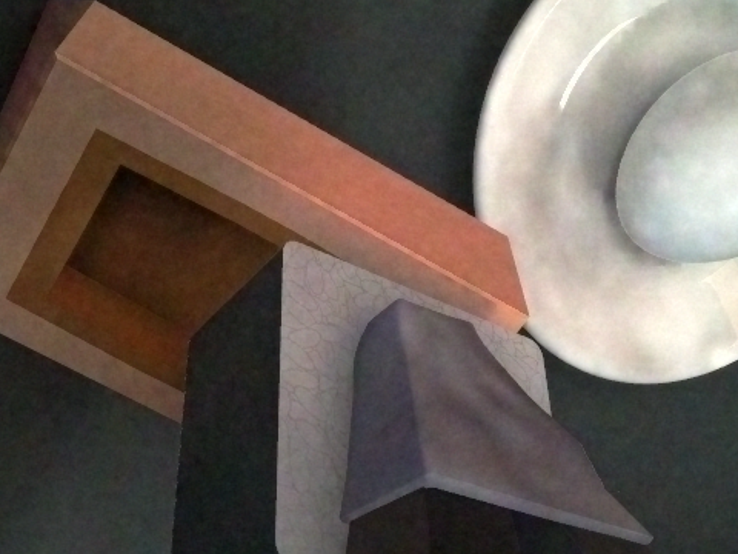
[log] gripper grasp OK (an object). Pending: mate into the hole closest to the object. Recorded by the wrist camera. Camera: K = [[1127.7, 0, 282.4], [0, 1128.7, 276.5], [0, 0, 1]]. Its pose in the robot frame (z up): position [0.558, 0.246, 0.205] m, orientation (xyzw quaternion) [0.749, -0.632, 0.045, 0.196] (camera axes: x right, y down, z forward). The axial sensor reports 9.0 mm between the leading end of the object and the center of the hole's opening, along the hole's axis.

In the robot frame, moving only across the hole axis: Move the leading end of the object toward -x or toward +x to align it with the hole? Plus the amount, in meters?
-x, 0.0048 m
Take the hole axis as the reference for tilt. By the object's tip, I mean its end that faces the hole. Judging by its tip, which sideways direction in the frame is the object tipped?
Left
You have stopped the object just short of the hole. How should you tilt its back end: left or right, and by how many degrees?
Left, 4°
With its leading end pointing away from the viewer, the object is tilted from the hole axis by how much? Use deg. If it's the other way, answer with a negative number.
-24
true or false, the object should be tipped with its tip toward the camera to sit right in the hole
false
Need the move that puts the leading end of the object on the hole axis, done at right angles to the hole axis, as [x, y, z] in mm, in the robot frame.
[-4.8, 17.3, -7.4]
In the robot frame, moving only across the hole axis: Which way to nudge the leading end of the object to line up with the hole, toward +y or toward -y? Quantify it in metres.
+y, 0.0173 m
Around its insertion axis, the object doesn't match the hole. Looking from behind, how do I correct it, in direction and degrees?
Counter-clockwise by 3°
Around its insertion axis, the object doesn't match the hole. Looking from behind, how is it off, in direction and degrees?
Clockwise by 3°
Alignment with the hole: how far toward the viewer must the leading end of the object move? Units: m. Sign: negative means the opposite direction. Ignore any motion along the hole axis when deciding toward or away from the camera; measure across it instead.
-0.0030
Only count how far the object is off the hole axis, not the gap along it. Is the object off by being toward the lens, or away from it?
Toward the lens, 3.0 mm.
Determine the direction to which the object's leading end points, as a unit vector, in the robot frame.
[0.66, -0.13, -0.74]
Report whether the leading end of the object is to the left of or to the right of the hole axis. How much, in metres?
Right, 0.0192 m
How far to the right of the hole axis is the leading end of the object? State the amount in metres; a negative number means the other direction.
+0.0192
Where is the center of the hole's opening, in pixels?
[214, 303]
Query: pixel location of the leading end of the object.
[366, 335]
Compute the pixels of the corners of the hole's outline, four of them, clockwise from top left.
[122, 160], [387, 305], [295, 430], [43, 302]
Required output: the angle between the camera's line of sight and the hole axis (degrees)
30°
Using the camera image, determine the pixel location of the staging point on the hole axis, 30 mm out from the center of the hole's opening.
[183, 444]
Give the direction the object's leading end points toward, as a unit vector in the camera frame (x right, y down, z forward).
[0.02, -0.80, 0.61]
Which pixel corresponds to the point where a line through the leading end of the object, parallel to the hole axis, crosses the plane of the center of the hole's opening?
[365, 298]
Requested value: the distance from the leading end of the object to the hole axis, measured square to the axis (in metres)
0.0194 m
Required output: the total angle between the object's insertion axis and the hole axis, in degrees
25°
